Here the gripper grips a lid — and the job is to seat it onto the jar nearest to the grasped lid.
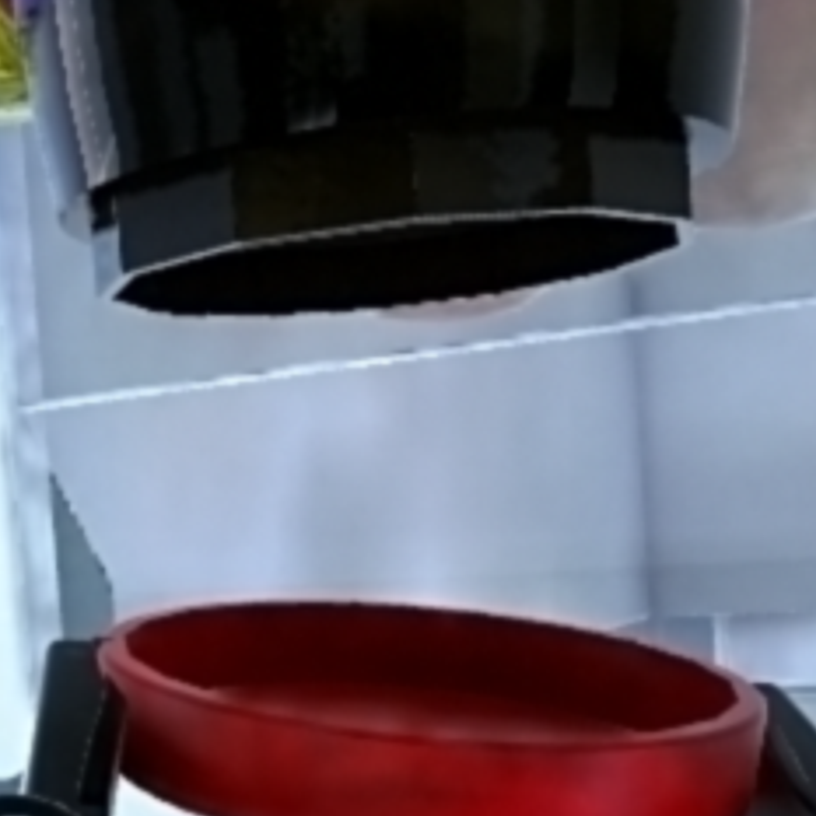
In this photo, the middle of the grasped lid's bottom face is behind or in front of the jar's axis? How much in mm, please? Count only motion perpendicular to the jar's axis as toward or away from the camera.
Can't tell exactly from this view: somewhere between 8.0 mm in front and 3.0 mm behind. I'd look again from closer, or from another side.
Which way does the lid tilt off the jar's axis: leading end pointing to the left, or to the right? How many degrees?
right, 9°
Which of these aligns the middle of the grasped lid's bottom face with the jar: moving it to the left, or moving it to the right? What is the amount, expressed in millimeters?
left, 0.4 mm
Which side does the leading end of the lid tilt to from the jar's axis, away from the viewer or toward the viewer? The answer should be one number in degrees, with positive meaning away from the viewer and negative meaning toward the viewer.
-6
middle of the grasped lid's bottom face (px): x=421, y=657
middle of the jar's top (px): x=390, y=272
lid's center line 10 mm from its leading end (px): x=412, y=755
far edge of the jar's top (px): x=393, y=308
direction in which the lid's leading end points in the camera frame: [0.05, -0.98, -0.19]
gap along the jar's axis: 37.8 mm
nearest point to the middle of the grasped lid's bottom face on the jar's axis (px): x=417, y=657
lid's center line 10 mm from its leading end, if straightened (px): x=428, y=758
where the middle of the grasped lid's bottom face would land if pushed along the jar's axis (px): x=394, y=271
